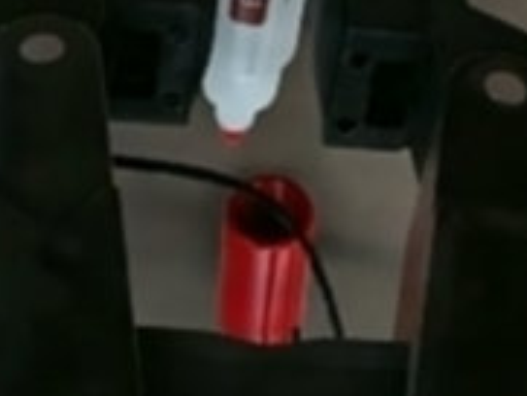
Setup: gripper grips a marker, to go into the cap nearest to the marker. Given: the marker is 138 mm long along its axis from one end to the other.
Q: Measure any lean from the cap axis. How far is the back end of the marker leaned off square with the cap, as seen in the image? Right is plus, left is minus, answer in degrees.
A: 4°
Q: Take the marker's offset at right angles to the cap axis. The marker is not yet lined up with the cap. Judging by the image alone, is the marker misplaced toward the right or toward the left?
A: Toward the left
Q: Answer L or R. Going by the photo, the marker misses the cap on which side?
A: L
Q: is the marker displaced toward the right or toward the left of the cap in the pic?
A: toward the left
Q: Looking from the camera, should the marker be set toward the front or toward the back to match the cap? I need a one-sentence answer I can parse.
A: It should be set toward the front.
